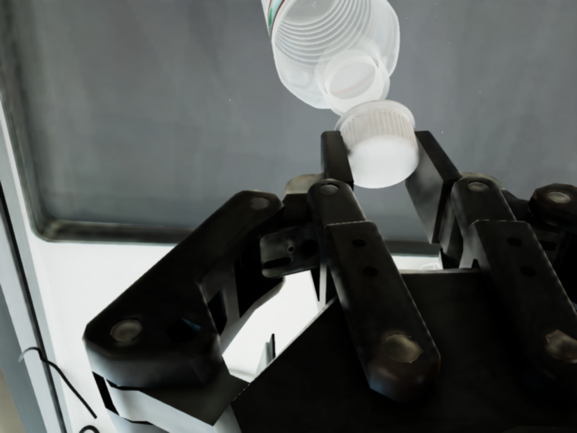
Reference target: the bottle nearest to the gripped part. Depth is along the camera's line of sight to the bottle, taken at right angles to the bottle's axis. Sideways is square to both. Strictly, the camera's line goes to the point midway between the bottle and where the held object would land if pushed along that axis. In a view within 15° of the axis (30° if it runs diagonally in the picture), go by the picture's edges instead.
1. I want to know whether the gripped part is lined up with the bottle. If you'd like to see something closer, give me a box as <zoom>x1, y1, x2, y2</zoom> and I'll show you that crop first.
<zoom>280, 0, 450, 170</zoom>
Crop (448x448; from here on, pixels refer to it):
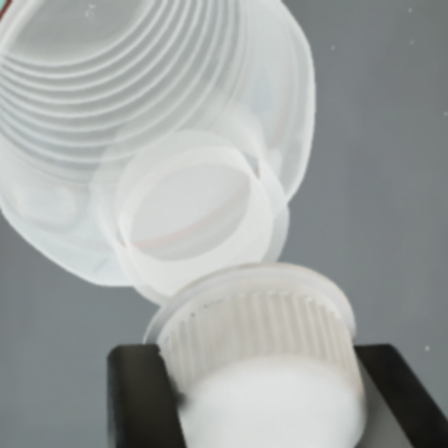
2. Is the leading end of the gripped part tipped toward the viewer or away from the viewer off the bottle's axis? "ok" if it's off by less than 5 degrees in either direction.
toward
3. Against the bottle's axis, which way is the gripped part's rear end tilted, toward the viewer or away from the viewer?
away
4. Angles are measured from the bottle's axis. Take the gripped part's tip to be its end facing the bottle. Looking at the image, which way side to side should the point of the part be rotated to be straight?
Left
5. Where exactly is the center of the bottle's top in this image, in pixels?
(200, 234)
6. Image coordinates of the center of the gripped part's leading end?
(247, 340)
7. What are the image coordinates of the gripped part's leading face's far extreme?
(280, 402)
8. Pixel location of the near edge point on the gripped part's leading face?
(208, 270)
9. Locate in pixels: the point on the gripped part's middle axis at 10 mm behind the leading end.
(257, 396)
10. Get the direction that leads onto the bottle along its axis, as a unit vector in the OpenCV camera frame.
[-0.09, -0.63, 0.77]
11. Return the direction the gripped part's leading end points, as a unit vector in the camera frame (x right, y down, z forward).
[-0.03, -0.81, 0.58]
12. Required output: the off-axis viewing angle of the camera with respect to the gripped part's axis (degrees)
46
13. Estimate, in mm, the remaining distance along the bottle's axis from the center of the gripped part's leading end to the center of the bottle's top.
33.2 mm
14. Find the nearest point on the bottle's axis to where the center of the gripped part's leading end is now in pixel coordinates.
(252, 342)
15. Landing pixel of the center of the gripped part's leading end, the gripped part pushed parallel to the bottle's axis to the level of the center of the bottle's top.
(196, 232)
